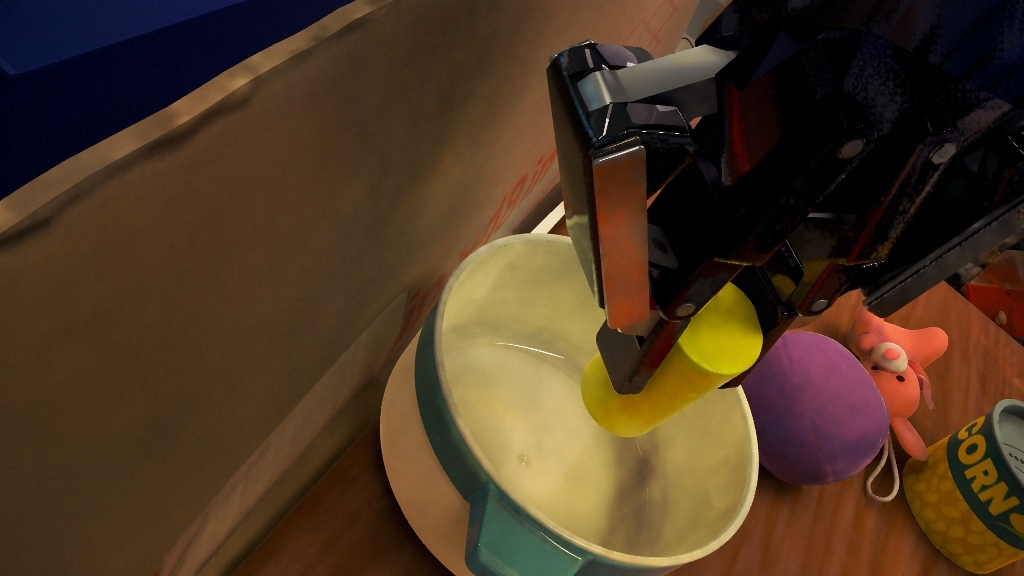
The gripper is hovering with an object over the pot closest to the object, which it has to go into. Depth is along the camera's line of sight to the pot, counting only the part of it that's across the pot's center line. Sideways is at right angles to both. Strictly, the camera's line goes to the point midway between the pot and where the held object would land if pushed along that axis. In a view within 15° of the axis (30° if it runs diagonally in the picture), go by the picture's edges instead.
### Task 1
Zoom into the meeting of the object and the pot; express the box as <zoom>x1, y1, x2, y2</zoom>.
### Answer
<zoom>370, 56, 890, 576</zoom>
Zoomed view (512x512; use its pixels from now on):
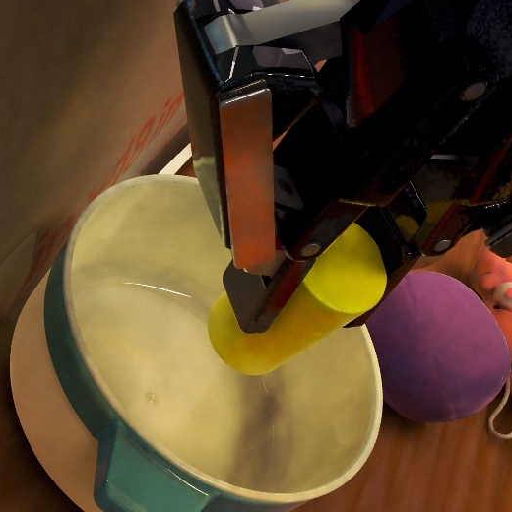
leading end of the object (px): (247, 332)
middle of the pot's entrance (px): (234, 319)
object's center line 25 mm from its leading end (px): (284, 305)
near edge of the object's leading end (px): (219, 358)
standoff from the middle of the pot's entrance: 4.1 mm
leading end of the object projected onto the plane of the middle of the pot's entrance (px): (240, 338)
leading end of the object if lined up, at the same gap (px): (240, 313)
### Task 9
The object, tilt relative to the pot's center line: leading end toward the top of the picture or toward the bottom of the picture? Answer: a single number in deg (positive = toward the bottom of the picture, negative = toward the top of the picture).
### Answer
-3
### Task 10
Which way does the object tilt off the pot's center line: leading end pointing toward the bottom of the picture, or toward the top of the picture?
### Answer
up
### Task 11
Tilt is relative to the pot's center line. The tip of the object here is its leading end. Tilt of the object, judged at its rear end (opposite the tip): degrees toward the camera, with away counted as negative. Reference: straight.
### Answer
15°
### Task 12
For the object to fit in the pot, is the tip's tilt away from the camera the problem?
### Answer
Yes
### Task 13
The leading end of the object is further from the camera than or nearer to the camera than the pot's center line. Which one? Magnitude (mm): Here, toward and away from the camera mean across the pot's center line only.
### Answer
3.7 mm nearer
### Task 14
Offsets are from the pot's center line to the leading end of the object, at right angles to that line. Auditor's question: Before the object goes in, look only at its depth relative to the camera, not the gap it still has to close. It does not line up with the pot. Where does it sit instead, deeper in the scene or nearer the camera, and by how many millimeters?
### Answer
Nearer the camera, 3.7 mm
